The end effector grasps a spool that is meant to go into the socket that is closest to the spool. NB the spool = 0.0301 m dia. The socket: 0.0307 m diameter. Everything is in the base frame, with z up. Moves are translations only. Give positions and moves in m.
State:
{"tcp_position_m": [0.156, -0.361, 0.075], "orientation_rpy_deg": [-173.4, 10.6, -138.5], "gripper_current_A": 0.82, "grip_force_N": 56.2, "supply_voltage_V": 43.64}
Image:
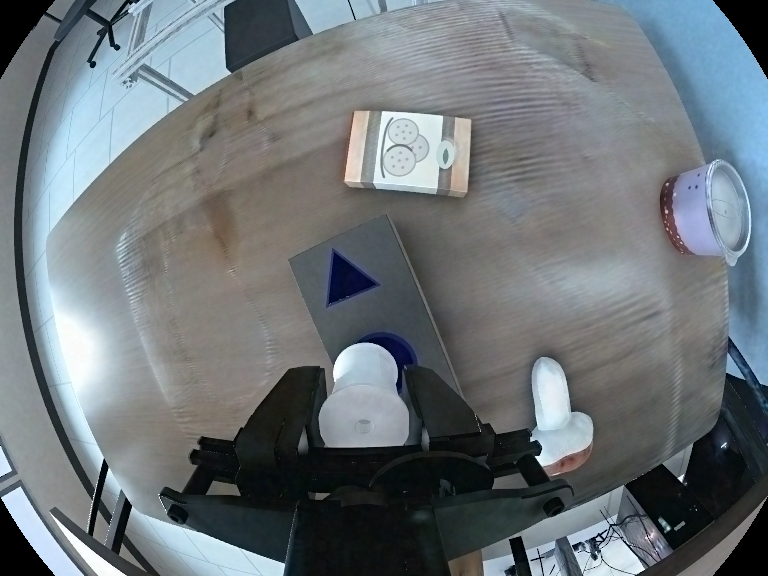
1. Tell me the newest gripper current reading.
0.82 A
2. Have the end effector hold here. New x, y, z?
[0.156, -0.361, 0.075]
